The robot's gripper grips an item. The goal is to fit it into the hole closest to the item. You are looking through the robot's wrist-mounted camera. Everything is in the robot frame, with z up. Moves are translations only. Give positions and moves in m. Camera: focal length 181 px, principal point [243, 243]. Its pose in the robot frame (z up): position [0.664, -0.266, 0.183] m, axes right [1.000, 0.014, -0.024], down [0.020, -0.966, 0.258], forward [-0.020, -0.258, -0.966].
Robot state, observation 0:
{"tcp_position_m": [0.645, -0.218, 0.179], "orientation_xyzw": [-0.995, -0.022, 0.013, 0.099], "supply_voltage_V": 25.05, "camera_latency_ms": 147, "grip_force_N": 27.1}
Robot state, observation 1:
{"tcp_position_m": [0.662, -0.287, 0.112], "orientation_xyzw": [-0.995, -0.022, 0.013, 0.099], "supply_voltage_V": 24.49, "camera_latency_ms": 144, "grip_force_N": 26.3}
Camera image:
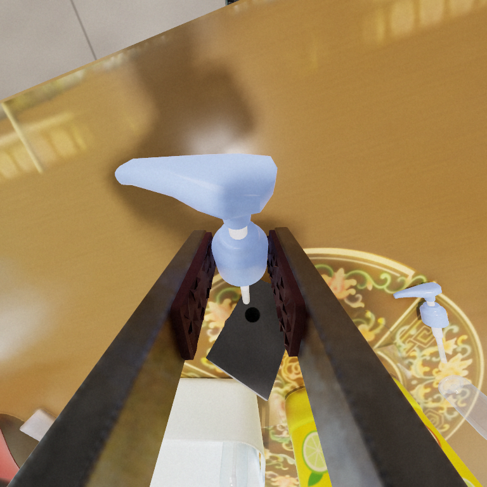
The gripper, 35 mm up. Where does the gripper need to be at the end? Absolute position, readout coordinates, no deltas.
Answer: [0.662, -0.287, 0.147]
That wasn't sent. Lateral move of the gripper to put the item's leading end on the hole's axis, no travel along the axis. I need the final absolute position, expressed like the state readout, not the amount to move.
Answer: [0.665, -0.286, 0.112]
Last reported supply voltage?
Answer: 24.49 V
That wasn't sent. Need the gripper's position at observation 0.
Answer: [0.645, -0.218, 0.179]
